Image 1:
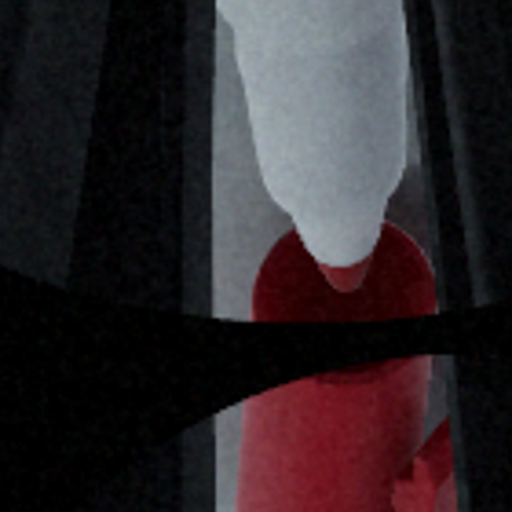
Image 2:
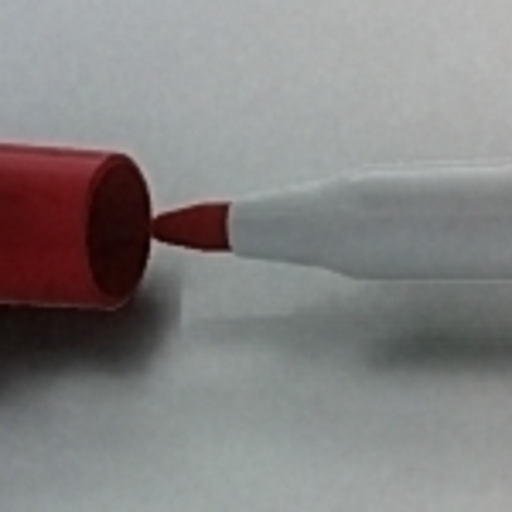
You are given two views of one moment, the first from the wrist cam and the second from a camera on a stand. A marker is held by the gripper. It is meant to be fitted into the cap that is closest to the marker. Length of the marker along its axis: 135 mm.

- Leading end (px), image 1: (347, 281)
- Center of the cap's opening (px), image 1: (345, 296)
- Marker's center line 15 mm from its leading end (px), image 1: (333, 158)
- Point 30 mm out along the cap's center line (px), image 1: (369, 19)
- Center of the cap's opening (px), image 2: (118, 230)
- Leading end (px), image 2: (150, 228)
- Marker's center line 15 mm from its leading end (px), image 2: (353, 223)
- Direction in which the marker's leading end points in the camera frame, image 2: [-0.92, 0.02, 0.40]
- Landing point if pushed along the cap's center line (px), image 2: (117, 226)
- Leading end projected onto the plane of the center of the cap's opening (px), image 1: (345, 302)
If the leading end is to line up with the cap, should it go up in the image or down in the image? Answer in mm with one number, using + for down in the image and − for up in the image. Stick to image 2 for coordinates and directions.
0
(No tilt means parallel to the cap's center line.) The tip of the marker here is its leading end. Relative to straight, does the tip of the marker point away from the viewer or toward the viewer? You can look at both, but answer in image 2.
toward
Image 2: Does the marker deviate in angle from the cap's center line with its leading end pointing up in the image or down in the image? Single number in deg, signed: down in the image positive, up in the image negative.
5
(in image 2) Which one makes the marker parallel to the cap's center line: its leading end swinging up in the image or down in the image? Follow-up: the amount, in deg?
5 deg up
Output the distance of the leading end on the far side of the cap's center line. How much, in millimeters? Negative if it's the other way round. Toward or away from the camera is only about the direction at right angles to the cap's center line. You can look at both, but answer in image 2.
0
